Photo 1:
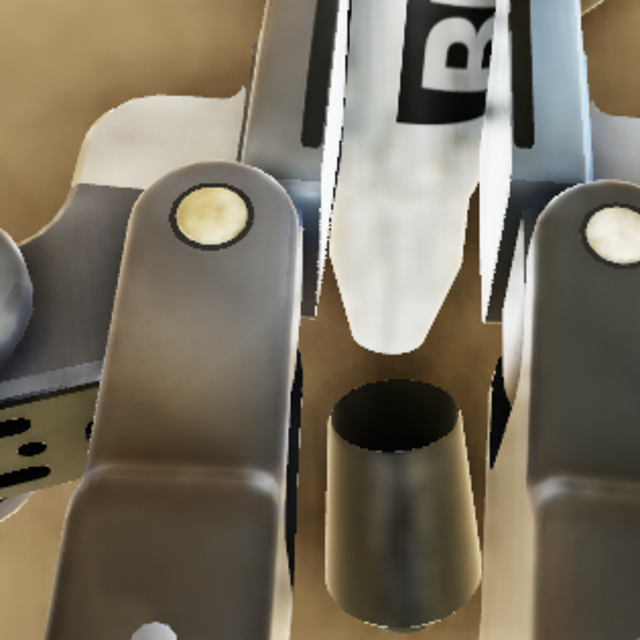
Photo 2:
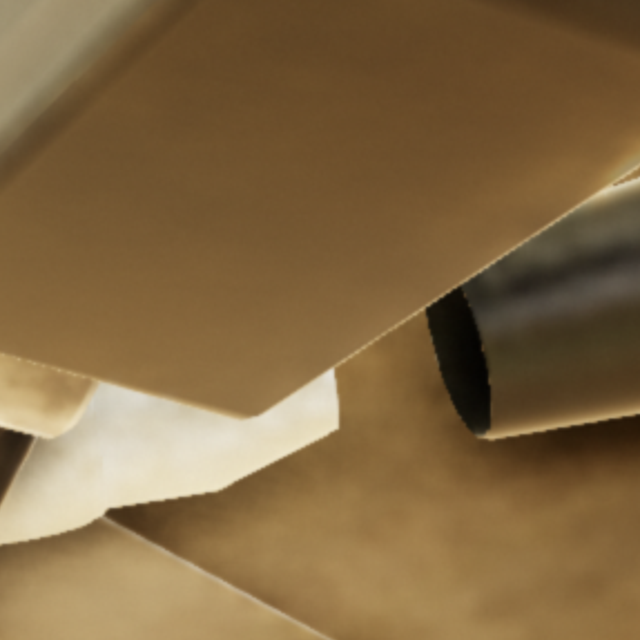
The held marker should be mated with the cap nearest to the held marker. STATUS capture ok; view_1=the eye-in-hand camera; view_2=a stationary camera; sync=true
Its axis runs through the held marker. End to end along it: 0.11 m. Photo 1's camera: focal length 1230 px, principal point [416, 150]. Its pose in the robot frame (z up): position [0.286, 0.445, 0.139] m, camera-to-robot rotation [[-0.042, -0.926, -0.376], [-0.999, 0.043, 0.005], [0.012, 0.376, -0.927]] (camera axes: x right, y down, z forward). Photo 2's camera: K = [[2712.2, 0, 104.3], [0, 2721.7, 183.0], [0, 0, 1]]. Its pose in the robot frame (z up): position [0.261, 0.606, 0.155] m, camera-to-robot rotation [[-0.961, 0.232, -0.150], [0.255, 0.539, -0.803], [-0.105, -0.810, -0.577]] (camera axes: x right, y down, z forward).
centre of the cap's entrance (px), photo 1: [394, 415]
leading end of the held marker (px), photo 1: [388, 334]
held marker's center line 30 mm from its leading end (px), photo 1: [411, 80]
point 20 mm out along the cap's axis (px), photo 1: [385, 259]
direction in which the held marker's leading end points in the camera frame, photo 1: [-0.09, 0.92, 0.38]
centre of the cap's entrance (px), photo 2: [460, 345]
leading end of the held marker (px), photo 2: [328, 378]
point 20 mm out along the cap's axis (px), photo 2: [216, 409]
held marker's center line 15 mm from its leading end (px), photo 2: [138, 408]
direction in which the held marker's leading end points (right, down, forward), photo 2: [0.99, -0.15, 0.05]
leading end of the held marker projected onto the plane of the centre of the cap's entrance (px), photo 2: [460, 343]
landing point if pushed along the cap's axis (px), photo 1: [393, 417]
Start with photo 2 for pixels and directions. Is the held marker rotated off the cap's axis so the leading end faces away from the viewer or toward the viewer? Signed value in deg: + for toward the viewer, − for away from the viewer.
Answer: 5.1
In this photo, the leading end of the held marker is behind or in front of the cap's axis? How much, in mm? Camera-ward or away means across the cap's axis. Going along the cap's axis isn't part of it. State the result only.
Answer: in front, 0.4 mm
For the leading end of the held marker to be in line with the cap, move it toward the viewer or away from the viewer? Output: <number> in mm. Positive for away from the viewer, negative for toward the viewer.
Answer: 0.4
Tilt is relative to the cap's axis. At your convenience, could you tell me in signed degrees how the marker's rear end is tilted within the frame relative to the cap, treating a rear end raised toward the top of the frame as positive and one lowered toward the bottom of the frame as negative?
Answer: +5.6°
